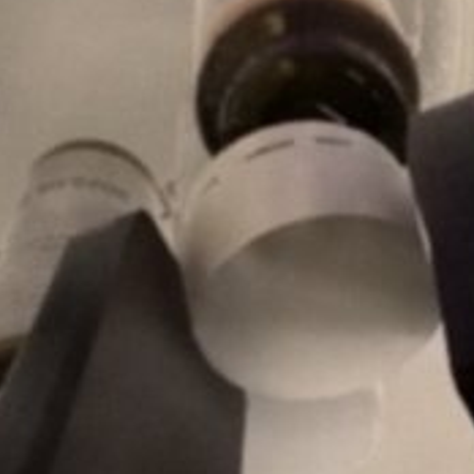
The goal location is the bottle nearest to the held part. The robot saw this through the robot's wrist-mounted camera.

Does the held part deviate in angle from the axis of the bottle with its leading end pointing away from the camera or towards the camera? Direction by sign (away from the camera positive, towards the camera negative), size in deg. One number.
-9
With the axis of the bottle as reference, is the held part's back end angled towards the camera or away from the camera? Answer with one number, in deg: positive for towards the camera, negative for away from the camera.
-9
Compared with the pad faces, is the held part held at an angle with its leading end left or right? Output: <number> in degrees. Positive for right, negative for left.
-5
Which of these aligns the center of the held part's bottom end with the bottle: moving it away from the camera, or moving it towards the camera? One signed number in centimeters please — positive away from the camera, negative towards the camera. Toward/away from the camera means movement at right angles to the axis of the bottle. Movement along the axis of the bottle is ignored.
-0.3
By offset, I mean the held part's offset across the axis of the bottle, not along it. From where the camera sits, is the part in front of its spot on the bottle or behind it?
behind
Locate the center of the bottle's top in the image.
x=317, y=144
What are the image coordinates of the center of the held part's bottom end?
x=297, y=214
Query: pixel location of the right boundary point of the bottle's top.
x=410, y=127
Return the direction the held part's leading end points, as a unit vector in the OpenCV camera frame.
[-0.13, -0.42, 0.90]
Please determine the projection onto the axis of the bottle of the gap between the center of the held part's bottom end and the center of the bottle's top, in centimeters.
0.8
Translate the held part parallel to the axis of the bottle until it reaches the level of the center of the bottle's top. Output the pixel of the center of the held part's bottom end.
x=291, y=175
